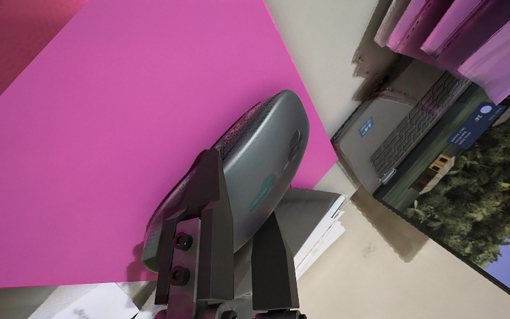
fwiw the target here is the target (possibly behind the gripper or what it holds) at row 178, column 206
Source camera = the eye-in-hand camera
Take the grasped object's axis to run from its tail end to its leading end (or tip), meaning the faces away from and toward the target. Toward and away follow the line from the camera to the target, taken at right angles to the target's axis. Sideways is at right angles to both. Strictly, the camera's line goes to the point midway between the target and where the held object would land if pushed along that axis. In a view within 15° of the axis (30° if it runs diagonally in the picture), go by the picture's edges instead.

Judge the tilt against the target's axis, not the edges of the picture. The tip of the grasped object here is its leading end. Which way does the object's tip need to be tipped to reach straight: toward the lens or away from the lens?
Toward the lens, by 6.1°.

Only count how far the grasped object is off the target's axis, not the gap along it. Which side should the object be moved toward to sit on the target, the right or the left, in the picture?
left
